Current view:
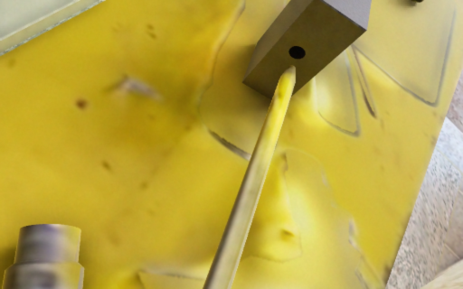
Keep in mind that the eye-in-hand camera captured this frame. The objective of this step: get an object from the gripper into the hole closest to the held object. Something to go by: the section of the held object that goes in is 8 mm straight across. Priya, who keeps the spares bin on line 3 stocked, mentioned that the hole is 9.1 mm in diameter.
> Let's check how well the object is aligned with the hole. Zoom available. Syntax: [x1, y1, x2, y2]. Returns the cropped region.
[240, 0, 360, 120]
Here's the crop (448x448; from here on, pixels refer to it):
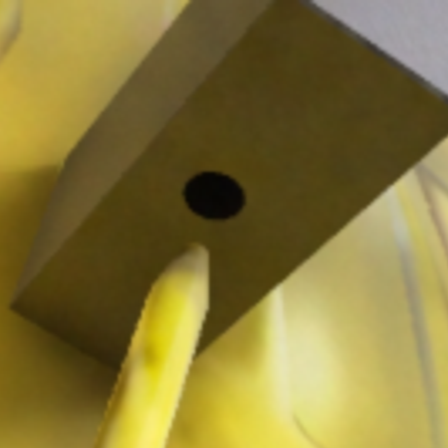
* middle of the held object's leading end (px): (194, 254)
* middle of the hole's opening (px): (214, 196)
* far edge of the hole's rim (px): (207, 219)
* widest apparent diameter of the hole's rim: 63 px
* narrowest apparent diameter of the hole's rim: 48 px
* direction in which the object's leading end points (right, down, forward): [0.30, -0.69, 0.66]
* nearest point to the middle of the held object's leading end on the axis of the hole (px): (195, 258)
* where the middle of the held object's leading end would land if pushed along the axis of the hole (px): (212, 193)
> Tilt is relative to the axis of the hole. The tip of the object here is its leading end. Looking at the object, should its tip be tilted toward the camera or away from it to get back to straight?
toward
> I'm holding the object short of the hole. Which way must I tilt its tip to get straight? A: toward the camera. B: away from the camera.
A
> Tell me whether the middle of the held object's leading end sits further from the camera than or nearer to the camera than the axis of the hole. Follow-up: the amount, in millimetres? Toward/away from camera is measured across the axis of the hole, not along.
0.6 mm nearer
